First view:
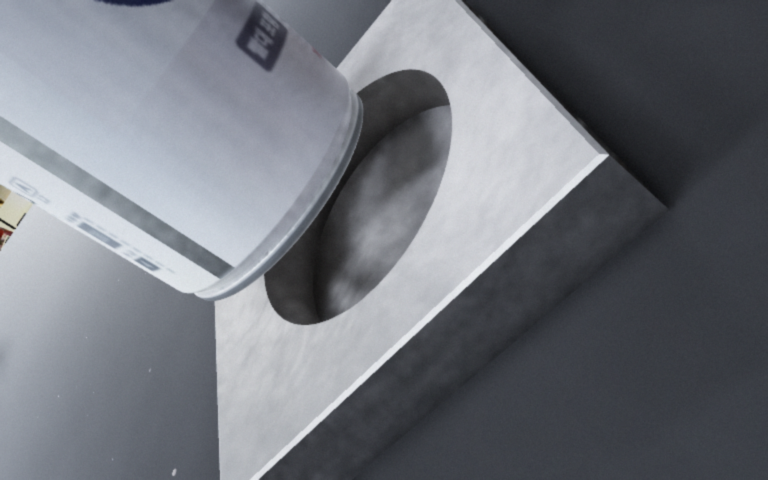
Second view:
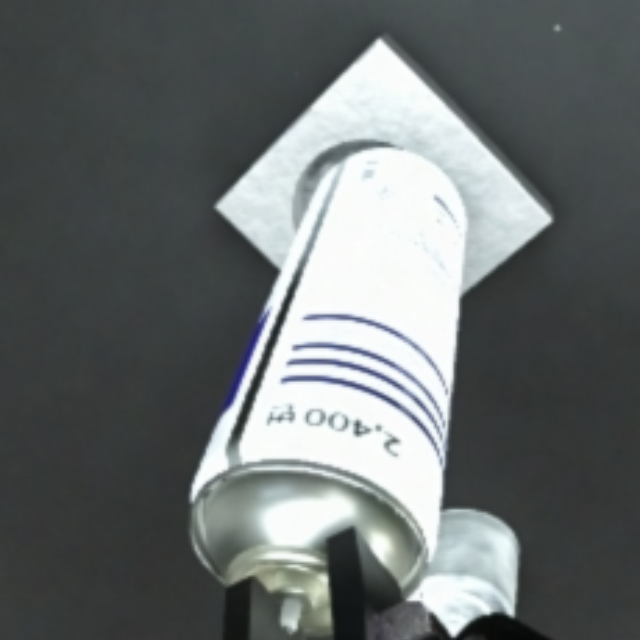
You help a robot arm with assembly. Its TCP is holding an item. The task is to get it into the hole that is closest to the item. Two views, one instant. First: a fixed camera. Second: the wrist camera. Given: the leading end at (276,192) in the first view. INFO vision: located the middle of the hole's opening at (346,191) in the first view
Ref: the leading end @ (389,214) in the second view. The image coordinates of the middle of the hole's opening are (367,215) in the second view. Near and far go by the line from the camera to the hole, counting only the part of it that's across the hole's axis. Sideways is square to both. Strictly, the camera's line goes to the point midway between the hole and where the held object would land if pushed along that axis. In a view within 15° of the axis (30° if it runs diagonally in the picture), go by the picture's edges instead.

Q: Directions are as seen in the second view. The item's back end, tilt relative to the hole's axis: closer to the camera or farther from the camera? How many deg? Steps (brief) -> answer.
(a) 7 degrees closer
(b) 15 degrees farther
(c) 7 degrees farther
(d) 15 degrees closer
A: Leading end at (389,214)
50 mm back along its center line: (372,282)
If it were straight, that would be at (366,262)
The difference has a component of 15.9 px farther from the camera
At about 2.66 px/mm, that's 15.9 / 2.66 = 6.0 mm
Its back end leans asin(6.0 / 50) = 7° that way, so its leading end points closer to the camera
So: c

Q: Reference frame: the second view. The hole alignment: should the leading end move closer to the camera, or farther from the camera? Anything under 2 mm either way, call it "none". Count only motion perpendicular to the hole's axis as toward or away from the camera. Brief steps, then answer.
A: The second view: leading end at (389,214), hole at (367,215)
The first view: leading end at (276,192), hole at (346,191)
Let g be the gap along the axis, d the offset away from the second view's camera, and s the offset to the right in the second view
s ≈ 7.5 mm
In the second view it looks -4.3 mm out along the axis: 0.37 g + 0.93 d - 0.03 s = -4.3
In the first view it looks 13.9 mm out along the axis: 0.88 g - 0.03 d + 0.47 s = 13.9
Solving: g = 11.5 mm, d = -9.0 mm
So: farther

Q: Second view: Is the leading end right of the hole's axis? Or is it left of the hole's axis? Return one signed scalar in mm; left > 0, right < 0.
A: -7.5
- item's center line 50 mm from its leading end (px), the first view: (75,43)
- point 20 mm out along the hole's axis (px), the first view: (275,149)
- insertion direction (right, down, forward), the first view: [0.73, 0.41, 0.55]
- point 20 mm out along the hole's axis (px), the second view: (358,232)
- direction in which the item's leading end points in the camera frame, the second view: [0.13, -0.59, 0.80]
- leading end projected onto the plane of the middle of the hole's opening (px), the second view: (393,205)
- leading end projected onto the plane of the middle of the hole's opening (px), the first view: (314,213)

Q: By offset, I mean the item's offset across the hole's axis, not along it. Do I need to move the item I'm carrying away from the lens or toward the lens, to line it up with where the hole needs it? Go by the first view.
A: I need to move it toward the lens.
